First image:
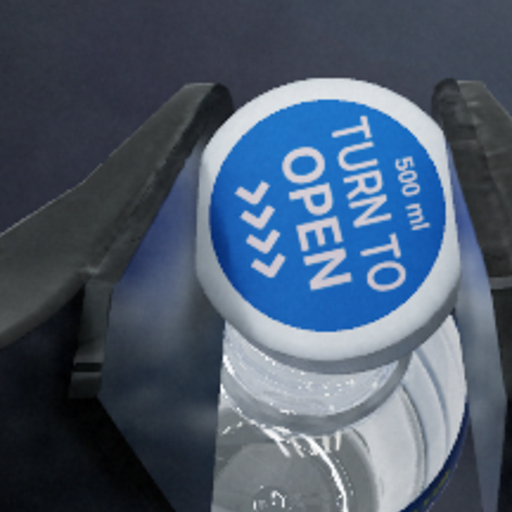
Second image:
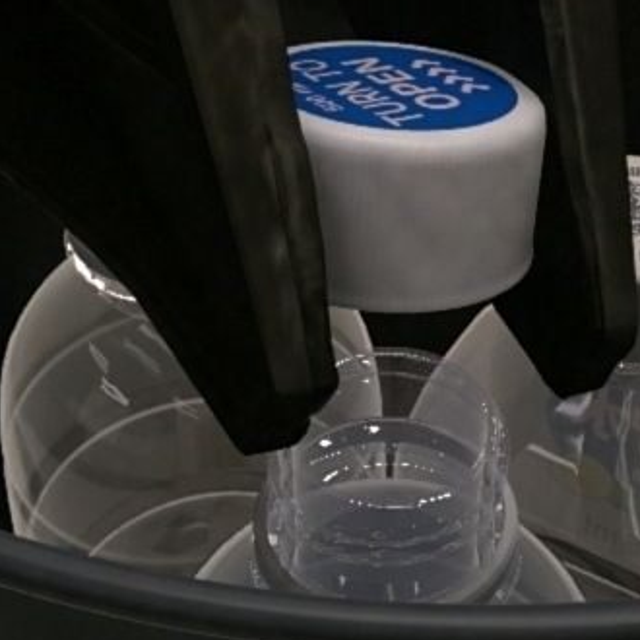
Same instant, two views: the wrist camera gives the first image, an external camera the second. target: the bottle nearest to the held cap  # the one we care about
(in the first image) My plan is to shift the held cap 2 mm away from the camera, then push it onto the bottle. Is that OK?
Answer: No. Swing the held cap's upper end 6° right and 13° away from the camera, pivoting on its bottom. Then make that move, and slide it straight on.
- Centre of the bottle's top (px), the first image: [317, 289]
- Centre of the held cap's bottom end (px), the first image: [336, 241]
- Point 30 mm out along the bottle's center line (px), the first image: [335, 203]
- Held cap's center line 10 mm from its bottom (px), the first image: [331, 225]
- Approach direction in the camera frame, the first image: [-0.12, 0.47, 0.88]
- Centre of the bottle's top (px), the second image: [389, 421]
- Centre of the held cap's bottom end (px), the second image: [379, 239]
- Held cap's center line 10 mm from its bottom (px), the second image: [386, 147]
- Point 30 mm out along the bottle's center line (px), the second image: [394, 206]
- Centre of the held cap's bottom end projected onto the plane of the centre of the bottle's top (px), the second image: [376, 408]
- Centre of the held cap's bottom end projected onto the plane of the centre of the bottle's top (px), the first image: [322, 305]
